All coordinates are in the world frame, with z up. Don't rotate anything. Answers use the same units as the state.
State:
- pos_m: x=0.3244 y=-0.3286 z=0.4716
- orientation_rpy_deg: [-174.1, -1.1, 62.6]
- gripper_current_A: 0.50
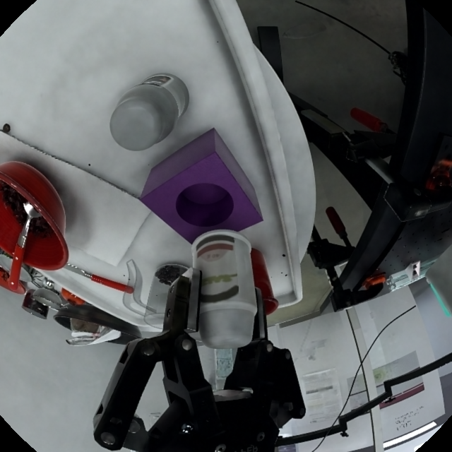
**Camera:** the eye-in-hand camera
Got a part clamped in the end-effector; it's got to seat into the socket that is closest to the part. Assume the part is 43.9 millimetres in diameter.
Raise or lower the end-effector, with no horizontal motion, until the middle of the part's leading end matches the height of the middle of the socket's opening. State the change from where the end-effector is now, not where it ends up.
x=0.0000 y=0.0000 z=-0.0279
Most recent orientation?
[-174.1, -1.1, 62.6]
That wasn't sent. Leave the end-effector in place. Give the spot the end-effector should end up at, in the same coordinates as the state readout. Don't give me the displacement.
x=0.3244 y=-0.3286 z=0.4716
